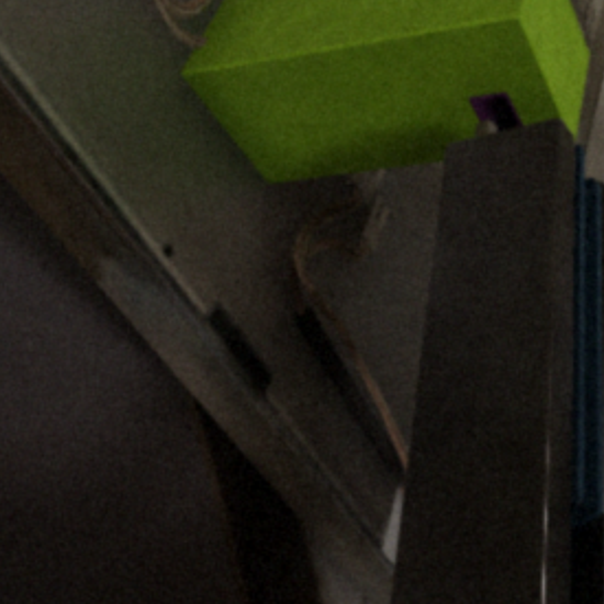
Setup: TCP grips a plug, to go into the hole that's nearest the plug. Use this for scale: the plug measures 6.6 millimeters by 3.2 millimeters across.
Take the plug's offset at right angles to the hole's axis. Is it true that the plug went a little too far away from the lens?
No

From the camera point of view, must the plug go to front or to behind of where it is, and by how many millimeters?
To behind, 3.5 mm

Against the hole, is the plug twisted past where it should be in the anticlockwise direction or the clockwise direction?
anticlockwise

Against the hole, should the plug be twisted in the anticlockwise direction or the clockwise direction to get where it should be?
clockwise

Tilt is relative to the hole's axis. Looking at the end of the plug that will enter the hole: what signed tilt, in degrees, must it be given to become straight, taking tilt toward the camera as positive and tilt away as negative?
-7°

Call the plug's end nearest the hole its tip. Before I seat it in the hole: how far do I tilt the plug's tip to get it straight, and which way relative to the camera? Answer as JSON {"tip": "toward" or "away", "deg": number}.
{"tip": "away", "deg": 7}
